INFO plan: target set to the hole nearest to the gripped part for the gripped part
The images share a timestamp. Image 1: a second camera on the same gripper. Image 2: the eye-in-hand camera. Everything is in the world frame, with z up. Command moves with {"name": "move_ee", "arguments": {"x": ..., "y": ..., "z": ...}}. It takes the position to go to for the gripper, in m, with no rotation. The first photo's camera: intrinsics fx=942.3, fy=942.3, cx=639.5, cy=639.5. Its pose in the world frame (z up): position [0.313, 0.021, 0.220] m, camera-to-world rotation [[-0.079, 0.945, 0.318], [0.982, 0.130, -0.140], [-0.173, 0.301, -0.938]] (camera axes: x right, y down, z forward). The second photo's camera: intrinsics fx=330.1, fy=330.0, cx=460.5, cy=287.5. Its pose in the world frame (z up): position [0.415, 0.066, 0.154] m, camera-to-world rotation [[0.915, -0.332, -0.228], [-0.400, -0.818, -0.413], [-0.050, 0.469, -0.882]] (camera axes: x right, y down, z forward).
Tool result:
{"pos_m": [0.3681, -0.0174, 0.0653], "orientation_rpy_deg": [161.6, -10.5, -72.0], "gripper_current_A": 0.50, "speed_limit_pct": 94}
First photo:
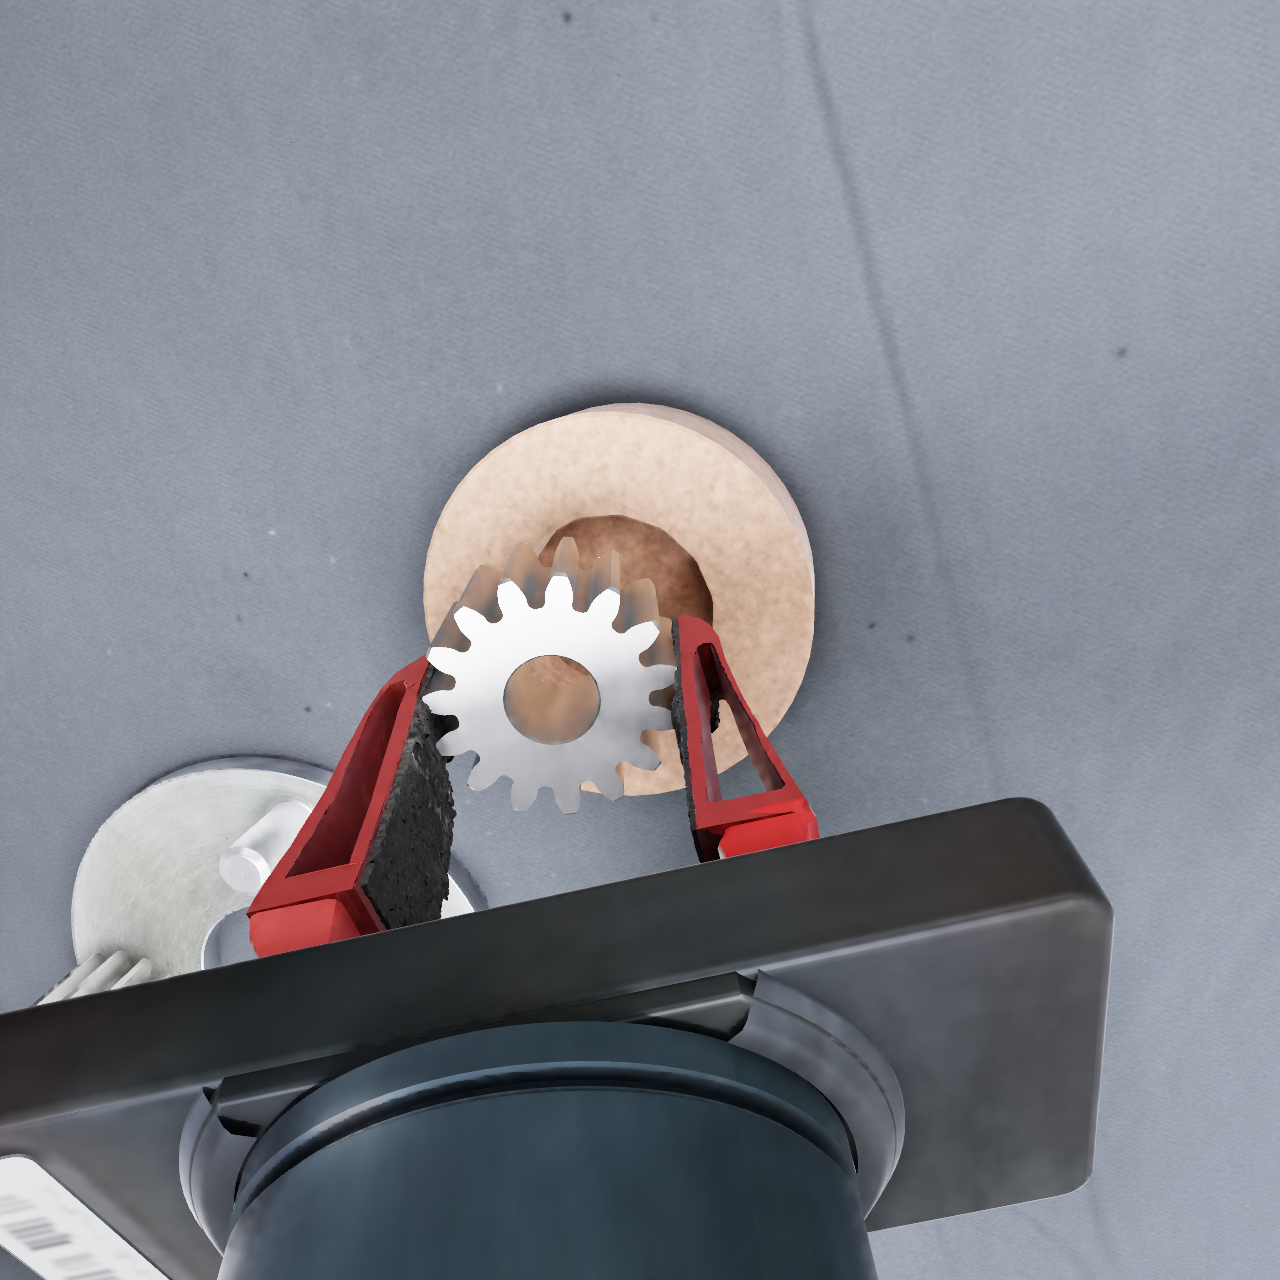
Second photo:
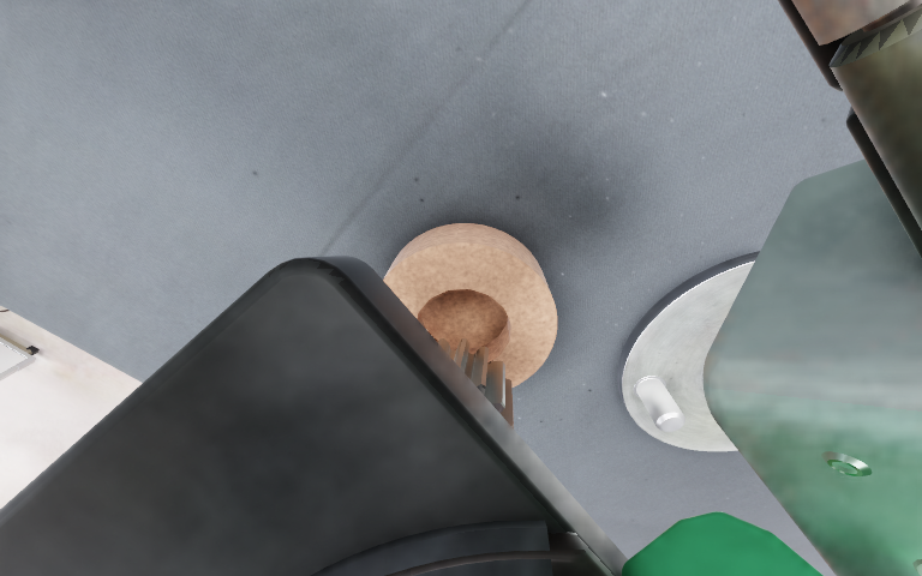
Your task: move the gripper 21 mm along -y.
{"name": "move_ee", "arguments": {"x": 0.3681, "y": -0.0384, "z": 0.0653}}
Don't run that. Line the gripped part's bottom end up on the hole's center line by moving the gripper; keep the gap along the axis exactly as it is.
{"name": "move_ee", "arguments": {"x": 0.3706, "y": -0.0139, "z": 0.0653}}
